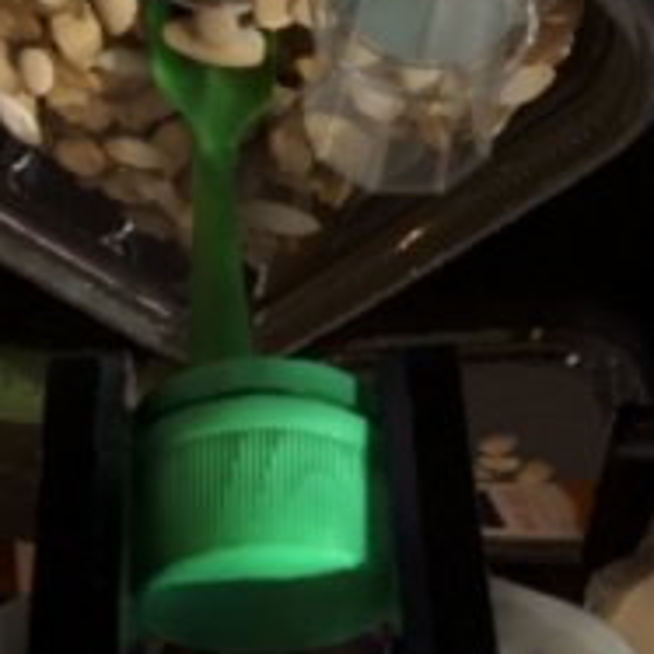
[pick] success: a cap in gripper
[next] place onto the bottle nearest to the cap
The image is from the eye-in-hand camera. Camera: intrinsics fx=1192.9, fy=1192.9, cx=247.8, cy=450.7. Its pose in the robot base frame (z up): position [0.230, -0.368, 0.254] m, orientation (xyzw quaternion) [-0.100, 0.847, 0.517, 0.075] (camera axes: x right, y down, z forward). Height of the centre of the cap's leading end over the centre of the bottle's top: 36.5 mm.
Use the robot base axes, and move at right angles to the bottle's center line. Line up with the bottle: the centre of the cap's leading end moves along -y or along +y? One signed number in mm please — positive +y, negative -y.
-4.5
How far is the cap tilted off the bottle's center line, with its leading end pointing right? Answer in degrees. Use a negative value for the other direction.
-15
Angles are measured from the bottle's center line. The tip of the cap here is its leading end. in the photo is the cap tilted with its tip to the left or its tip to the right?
left
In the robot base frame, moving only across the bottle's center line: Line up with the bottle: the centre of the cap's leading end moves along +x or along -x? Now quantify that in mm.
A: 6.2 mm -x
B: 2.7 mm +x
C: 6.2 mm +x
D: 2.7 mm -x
A
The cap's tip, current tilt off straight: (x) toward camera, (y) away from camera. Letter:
y
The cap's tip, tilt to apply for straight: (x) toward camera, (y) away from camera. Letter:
x
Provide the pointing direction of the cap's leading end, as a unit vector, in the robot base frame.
[0.25, 0.05, -0.97]
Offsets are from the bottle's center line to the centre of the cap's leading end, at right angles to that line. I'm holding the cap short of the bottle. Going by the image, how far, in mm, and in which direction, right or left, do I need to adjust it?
6.2 mm, right
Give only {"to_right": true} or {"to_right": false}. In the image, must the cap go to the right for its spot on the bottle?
{"to_right": true}
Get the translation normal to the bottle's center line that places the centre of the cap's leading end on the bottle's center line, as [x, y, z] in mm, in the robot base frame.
[-6.2, -4.5, 0.0]
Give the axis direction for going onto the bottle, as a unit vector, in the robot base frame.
[0.00, 0.00, -1.00]
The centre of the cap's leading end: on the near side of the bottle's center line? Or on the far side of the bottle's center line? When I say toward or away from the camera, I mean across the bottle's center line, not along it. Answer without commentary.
Far side
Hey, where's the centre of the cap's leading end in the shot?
(257, 427)
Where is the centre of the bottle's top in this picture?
(394, 132)
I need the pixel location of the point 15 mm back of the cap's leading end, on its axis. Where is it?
(262, 569)
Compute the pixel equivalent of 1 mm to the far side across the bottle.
6.6
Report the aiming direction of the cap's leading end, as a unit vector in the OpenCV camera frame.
[-0.03, -0.87, 0.49]
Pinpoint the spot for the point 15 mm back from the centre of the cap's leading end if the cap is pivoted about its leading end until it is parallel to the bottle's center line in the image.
(220, 567)
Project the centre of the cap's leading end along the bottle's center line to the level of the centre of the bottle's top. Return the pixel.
(332, 146)
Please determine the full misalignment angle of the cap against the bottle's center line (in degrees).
15 degrees
